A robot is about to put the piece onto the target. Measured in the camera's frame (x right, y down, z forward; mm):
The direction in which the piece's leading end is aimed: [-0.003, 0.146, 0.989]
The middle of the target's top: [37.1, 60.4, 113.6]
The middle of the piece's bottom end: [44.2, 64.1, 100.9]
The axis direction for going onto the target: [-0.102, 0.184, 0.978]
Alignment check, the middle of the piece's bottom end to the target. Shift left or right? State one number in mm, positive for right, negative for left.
-5.9
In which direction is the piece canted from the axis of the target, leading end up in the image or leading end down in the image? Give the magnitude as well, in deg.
up, 2.2°
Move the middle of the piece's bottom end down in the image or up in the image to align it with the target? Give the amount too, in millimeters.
up, 6.1 mm
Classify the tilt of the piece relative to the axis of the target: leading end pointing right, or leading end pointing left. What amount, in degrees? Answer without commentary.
right, 5.6°
